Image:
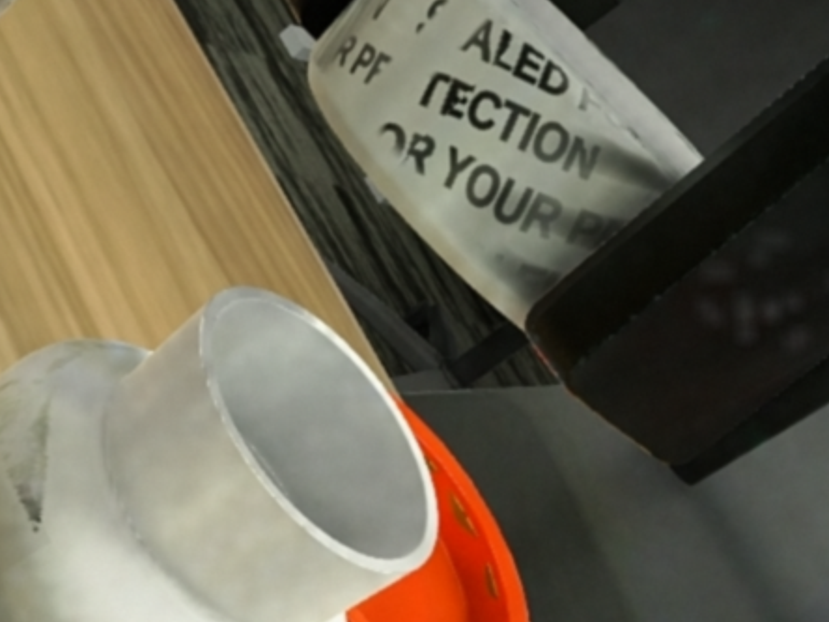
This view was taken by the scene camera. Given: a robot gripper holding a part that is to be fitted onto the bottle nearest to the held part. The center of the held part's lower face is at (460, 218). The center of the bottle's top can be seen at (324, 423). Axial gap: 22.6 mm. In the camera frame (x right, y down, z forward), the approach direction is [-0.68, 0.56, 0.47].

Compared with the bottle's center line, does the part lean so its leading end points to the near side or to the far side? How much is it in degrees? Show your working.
If it were straight, the part would be seen about 71° from end-on
It's seen about 80° from end-on
Its rear end leans 80 - 71 = 9° to the far side, so its leading end points to the near side
Answer: Near side, 9°
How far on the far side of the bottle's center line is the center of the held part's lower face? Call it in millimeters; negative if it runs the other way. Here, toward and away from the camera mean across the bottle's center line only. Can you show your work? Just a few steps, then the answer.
Leading end at (460, 218), bottle at (324, 423)
Gap along the axis ≈ 22.6 mm
Pushed straight on, it lands at (276, 361)
Its miss has a component of 0.6 px to the near side
Scale that way ≈ 4.91 px/mm
Offset = 0.6 / 4.91 = 0.1 mm
Answer: -0.1
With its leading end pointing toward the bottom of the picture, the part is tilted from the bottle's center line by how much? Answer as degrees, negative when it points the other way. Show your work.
Leading end at (460, 218)
10 mm back along its center line: (544, 136)
If it were straight, that would be at (550, 148)
The difference has a component of 13.7 px toward the top of the picture
At about 11.89 px/mm, that's 13.7 / 11.89 = 1.2 mm
Its rear end leans asin(1.2 / 10) = 7° that way, so its leading end points toward the bottom of the picture
Answer: 7
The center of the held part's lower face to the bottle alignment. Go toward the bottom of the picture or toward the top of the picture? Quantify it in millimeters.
Down, 7.2 mm
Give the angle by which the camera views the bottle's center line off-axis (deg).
63°
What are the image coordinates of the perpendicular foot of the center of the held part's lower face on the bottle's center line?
(512, 284)
